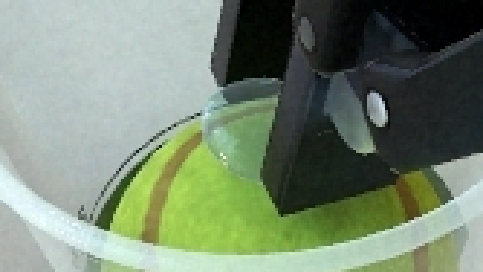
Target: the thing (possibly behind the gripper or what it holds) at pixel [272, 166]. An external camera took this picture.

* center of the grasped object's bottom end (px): (260, 141)
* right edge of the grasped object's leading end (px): (319, 147)
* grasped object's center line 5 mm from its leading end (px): (268, 121)
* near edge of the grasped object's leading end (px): (264, 190)
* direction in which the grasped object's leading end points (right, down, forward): [-0.25, 0.75, 0.61]
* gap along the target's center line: 6.2 mm
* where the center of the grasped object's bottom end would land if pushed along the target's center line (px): (262, 165)

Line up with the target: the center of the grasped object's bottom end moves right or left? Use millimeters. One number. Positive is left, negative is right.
-1.6

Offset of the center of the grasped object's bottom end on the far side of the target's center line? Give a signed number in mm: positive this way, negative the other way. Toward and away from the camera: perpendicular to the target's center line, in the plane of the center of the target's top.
0.4
